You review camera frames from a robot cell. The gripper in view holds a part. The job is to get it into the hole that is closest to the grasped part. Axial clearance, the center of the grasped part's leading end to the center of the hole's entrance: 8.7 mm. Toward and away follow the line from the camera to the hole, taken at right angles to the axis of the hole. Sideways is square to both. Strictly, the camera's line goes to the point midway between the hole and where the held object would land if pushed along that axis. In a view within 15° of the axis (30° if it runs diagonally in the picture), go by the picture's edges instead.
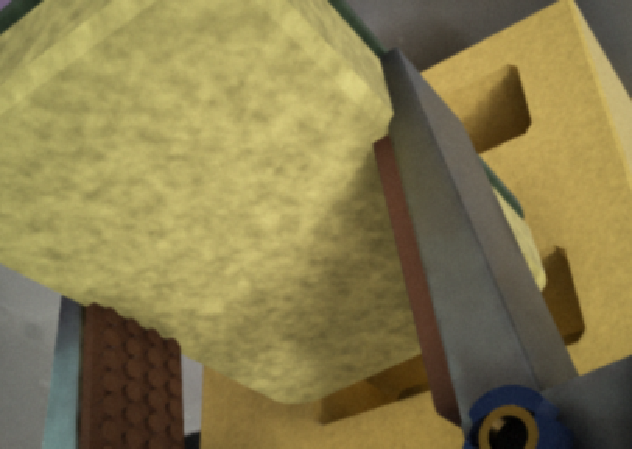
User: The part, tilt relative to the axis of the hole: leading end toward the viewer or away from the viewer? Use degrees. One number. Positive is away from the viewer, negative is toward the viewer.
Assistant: +1
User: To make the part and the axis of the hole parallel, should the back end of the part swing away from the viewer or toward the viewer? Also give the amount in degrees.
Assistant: 1° away
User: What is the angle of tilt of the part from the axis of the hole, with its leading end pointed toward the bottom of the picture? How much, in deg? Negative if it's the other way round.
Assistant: 0
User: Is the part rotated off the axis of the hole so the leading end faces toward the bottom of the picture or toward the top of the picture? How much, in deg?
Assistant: 0°
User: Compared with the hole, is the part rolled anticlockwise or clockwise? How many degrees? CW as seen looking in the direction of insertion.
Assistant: 5° anticlockwise
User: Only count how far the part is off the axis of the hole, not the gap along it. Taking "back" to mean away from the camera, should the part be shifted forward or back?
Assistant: forward
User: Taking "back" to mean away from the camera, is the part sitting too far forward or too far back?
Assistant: too far back
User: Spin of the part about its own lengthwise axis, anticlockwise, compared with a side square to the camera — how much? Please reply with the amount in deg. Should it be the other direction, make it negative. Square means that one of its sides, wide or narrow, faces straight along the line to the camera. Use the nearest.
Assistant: -34
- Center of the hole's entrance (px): (433, 338)
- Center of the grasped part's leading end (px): (407, 315)
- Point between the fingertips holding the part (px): (257, 178)
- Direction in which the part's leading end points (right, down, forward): [0.56, 0.45, 0.70]
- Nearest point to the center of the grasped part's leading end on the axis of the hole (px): (412, 323)
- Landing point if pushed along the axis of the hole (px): (428, 331)
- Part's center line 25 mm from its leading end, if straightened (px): (338, 263)
